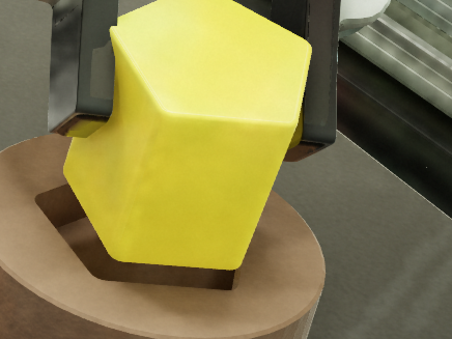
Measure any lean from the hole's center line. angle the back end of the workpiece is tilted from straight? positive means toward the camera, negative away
+11.6°

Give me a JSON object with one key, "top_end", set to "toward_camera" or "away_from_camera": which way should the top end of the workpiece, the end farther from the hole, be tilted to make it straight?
{"top_end": "away_from_camera"}

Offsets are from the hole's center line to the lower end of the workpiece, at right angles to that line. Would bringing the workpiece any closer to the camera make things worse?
Yes

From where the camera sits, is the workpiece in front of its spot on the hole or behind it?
in front

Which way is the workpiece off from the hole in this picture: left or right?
right

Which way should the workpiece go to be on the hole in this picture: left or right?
left

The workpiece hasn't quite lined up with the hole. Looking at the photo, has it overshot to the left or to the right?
It has overshot to the right.

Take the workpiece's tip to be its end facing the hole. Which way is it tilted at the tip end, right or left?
left

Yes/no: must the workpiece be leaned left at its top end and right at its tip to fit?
yes
